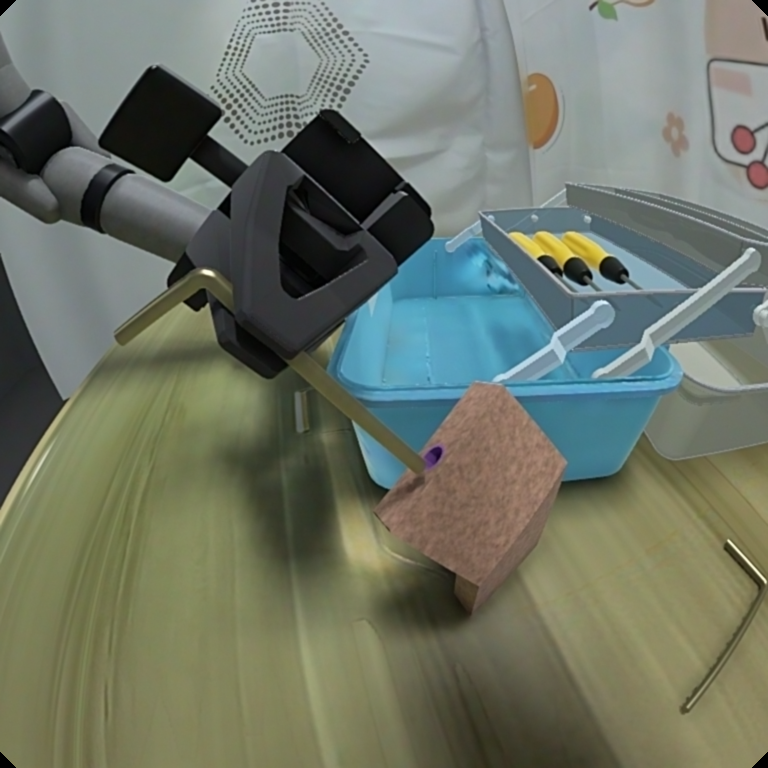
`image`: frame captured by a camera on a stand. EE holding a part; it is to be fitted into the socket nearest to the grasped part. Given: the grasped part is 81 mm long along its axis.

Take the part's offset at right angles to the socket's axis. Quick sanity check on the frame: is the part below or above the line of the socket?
Below
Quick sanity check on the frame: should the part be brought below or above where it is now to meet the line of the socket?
Above
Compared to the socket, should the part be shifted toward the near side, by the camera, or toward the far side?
Toward the far side, 4.7 mm.
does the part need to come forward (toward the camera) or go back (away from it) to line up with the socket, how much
back, 4.7 mm
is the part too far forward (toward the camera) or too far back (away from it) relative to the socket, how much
too far forward, 4.7 mm
